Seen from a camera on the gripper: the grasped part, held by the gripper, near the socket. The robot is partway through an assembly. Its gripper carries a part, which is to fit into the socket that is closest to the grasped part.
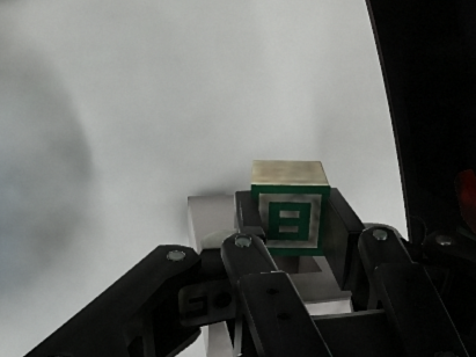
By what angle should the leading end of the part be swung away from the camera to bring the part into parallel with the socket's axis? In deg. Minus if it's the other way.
-4
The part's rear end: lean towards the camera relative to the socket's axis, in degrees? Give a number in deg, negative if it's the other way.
4
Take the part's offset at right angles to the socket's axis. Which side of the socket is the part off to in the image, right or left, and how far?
Right, 2.9 mm
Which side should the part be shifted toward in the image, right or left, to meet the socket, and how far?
Left, 2.9 mm
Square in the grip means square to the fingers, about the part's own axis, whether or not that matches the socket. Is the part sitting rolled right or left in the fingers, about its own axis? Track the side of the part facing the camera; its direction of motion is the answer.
left
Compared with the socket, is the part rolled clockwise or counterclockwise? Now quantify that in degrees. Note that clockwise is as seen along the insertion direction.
12 deg clockwise
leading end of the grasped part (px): [285, 238]
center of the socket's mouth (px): [276, 256]
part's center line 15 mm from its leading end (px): [287, 203]
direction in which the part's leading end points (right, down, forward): [0.02, 0.95, 0.30]
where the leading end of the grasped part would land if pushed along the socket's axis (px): [283, 256]
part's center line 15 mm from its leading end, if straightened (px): [288, 202]
